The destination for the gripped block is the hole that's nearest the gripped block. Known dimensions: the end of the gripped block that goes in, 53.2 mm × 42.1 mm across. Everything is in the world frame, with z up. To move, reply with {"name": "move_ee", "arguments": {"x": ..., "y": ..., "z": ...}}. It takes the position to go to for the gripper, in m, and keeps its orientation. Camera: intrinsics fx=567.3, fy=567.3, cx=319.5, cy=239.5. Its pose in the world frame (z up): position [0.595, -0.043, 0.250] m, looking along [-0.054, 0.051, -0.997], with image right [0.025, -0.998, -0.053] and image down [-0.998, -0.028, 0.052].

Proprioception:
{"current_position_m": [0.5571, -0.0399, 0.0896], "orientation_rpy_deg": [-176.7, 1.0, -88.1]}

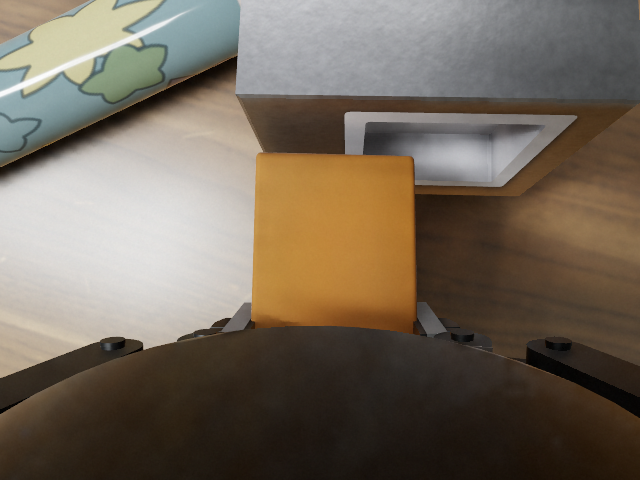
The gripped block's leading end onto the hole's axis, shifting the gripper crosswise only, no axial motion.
{"name": "move_ee", "arguments": {"x": 0.5569, "y": -0.0711, "z": 0.0888}}
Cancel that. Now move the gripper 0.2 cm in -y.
{"name": "move_ee", "arguments": {"x": 0.5571, "y": -0.0419, "z": 0.0896}}
